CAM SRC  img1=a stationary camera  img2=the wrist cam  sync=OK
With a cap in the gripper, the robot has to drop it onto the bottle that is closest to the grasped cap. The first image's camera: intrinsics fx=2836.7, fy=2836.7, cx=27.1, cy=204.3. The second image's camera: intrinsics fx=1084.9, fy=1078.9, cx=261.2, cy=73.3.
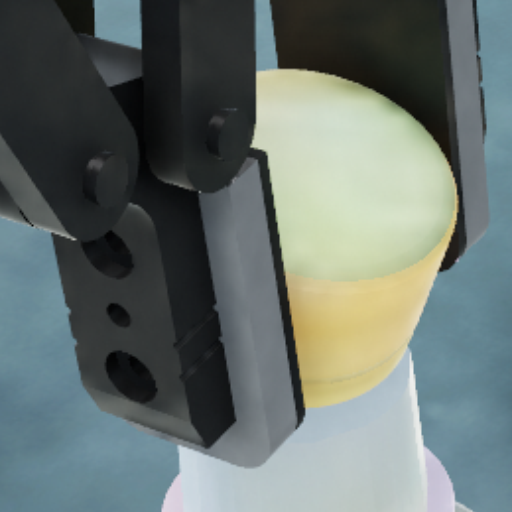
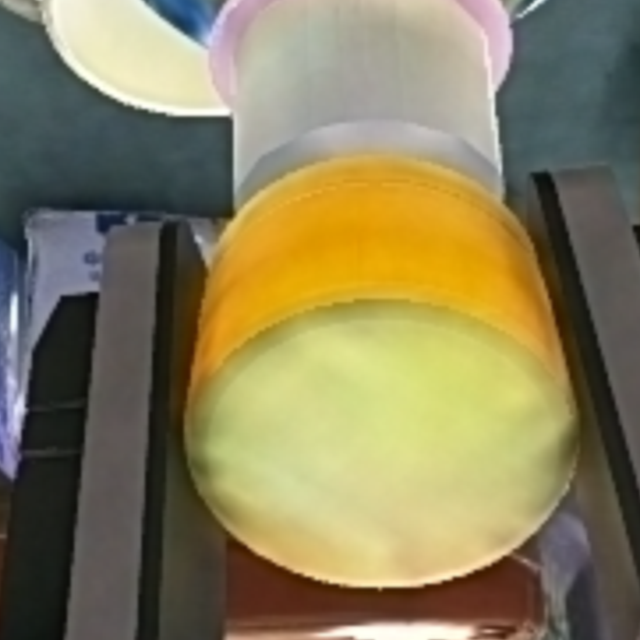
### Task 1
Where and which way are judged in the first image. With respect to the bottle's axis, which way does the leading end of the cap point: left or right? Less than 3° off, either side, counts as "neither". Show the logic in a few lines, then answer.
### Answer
Leading end at (270, 296)
20 mm back along its center line: (311, 175)
If it were straight, that would be at (250, 144)
The difference has a component of 56.2 px right
At about 9.41 px/mm, that's 56.2 / 9.41 = 6.0 mm
Its back end leans asin(6.0 / 20) = 17° that way, so its leading end points left
=> Left
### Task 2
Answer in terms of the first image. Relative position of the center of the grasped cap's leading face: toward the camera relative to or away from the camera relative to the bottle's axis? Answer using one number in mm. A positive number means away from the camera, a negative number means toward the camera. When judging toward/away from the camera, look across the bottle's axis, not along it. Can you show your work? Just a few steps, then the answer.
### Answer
The first image: leading end at (270, 296), bottle at (292, 371)
The second image: leading end at (372, 297), bottle at (368, 204)
Let g be the gap along the axis, d the offset away from the first image's camera, and s the offset to the right in the first image
s ≈ -1.4 mm
In the first image it looks 8.5 mm out along the axis: 0.81 g + 0.59 d = 8.5
In the second image it looks -0.3 mm across the axis (right is positive): -0.75 d - 0.66 s = -0.3
Solving: g = 9.3 mm, d = 1.6 mm
=> 1.6
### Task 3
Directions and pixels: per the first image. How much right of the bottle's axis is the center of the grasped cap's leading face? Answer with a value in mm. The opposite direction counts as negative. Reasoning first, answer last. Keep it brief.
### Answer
Leading end at (270, 296), bottle at (292, 371)
Gap along the axis ≈ 9.4 mm
Pushed straight on, it lands at (279, 364)
Its miss has a component of 12.1 px left
Scale that way ≈ 8.91 px/mm
Offset = 12.1 / 8.91 = 1.4 mm
=> -1.4
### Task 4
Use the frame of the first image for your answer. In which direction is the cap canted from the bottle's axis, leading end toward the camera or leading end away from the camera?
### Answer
Away
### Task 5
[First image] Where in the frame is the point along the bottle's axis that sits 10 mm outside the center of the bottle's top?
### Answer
(283, 298)
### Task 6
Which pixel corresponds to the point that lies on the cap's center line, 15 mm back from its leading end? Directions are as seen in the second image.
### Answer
(379, 406)
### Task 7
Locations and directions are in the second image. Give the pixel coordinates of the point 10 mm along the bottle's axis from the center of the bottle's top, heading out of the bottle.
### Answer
(375, 291)
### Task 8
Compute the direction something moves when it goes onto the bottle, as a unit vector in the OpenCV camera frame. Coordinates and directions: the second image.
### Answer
[0.00, -0.75, 0.66]
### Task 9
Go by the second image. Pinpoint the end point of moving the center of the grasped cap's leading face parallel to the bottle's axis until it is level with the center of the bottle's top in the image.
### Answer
(366, 216)
